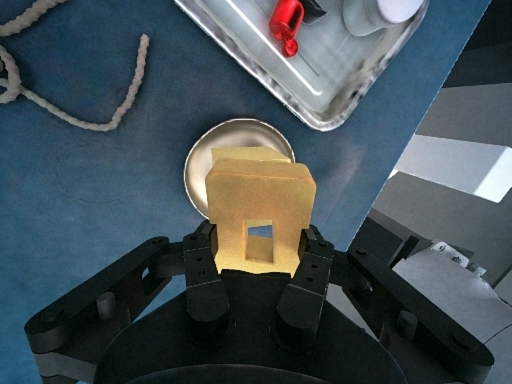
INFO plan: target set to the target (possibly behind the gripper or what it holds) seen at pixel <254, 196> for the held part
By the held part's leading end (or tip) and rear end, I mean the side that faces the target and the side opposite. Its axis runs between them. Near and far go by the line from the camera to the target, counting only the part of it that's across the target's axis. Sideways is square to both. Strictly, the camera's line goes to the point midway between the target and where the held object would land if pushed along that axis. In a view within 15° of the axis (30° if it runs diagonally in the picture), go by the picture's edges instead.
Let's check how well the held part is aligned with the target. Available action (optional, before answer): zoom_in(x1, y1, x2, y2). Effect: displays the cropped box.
zoom_in(160, 120, 350, 310)
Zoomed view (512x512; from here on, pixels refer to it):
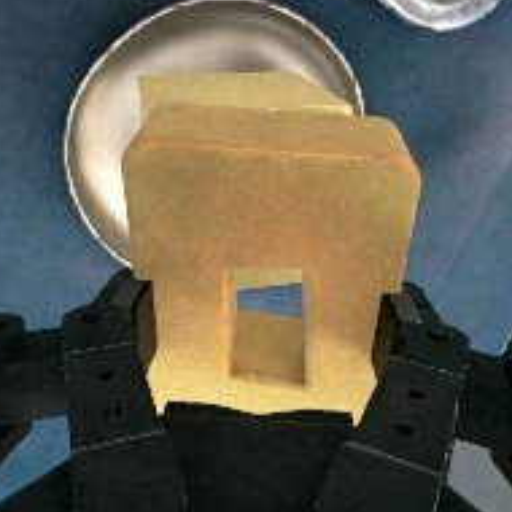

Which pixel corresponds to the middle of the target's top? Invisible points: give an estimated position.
(253, 206)

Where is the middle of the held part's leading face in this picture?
(267, 263)

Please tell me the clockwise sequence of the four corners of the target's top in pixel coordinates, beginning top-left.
(145, 113), (355, 104), (339, 279), (158, 302)

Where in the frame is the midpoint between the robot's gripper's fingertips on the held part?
(266, 291)

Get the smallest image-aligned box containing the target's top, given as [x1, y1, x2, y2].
[145, 104, 355, 302]

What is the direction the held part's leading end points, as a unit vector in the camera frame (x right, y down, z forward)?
[0.05, -0.48, 0.88]

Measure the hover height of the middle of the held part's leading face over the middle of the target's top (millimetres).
26.7

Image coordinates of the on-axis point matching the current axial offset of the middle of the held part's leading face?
(274, 241)

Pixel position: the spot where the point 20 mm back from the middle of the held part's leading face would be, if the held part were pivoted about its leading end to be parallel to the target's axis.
(285, 299)

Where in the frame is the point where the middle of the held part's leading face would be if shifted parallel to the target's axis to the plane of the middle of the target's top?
(248, 226)

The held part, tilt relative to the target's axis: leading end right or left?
right

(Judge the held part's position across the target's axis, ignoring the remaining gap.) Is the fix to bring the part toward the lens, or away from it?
Toward the lens, 6.0 mm.

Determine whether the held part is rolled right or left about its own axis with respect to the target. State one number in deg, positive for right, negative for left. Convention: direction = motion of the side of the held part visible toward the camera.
0.1
